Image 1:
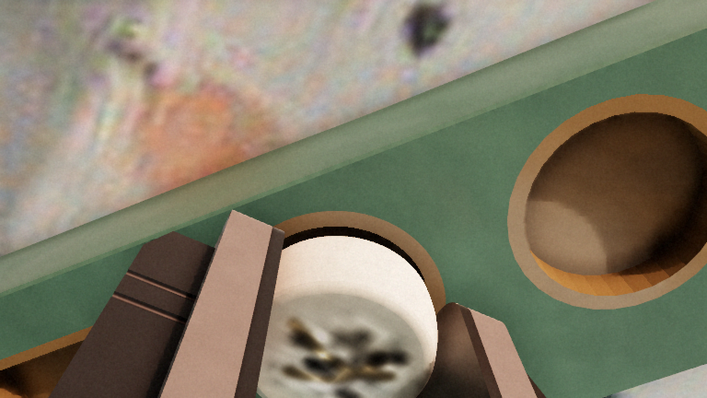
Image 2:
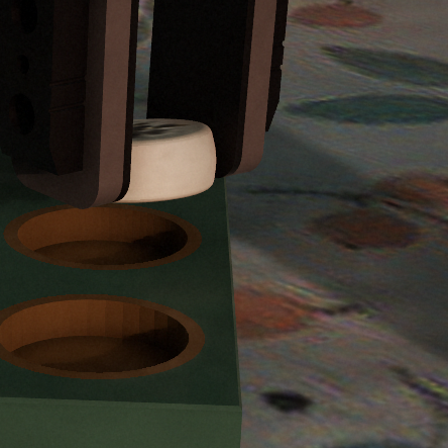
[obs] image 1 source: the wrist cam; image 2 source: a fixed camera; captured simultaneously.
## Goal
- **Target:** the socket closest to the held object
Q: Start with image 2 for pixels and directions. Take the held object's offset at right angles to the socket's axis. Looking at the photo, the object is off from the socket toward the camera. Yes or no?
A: Yes
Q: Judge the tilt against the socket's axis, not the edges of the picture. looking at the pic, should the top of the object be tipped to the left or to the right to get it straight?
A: right
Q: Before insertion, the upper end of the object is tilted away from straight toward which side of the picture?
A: Left
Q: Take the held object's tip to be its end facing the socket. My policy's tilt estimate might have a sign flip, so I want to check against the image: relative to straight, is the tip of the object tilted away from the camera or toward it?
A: The tip is tilted toward the camera.
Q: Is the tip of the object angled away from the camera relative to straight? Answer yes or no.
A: no
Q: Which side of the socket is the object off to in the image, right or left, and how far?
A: Right, 6 mm
